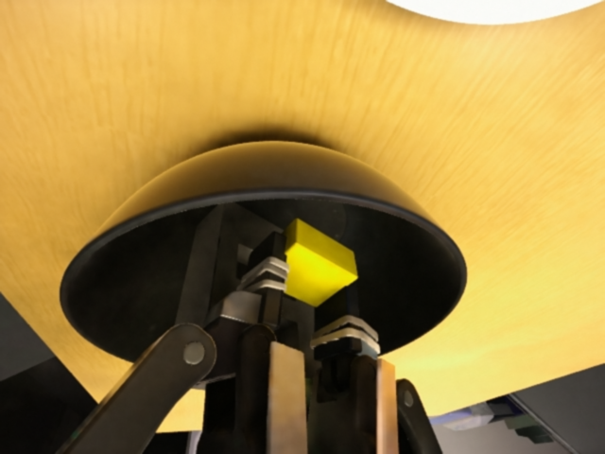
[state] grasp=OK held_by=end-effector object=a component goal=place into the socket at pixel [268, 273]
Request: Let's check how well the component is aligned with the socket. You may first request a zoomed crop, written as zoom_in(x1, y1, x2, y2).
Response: zoom_in(210, 220, 370, 380)
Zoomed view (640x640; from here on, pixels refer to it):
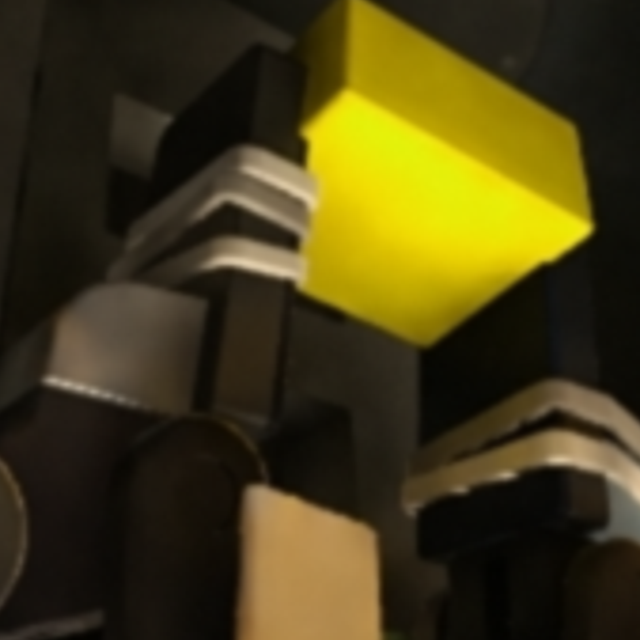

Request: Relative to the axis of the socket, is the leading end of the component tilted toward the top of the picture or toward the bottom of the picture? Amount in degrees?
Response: 6 deg down

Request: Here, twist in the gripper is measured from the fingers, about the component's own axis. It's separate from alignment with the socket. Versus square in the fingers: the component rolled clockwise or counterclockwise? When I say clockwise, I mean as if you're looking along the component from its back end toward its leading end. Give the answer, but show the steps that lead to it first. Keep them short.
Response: Across its leading end, its midline runs from [195, 185] to [426, 296]
Square in the fingers, that would run from [194, 194] to [425, 287]
So it's rolled about 5° clockwise
Answer: Clockwise

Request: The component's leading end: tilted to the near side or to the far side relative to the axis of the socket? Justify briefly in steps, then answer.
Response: If it were straight, the component would be seen about 52° from end-on
It's seen about 49° from end-on
Its back end leans 52 - 49 = 3° to the near side, so its leading end points to the far side
Answer: Far side

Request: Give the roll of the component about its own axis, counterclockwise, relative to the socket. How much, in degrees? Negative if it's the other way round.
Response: -8

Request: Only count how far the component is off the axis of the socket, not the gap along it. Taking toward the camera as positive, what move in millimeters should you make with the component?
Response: -8.2 mm

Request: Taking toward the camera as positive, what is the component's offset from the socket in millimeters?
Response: 8.2 mm

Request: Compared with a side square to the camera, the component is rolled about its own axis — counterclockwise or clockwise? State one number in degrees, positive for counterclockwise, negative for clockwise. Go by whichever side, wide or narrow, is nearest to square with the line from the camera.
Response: 36

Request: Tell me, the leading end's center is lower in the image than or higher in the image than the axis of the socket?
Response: Lower

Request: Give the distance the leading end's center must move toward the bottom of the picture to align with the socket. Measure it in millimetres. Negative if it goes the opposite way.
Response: -8.8

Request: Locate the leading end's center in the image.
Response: [316, 244]

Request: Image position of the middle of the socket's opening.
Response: [233, 211]

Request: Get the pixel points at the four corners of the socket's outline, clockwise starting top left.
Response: [115, 90], [335, 195], [345, 326], [102, 231]

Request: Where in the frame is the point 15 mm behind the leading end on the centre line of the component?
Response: [398, 175]

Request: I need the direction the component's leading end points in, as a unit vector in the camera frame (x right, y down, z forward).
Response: [-0.61, 0.59, 0.53]

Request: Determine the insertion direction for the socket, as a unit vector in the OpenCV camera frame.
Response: [-0.70, 0.52, 0.49]

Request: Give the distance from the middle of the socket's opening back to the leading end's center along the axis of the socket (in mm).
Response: 14.7

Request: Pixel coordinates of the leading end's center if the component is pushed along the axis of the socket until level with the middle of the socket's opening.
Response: [234, 296]
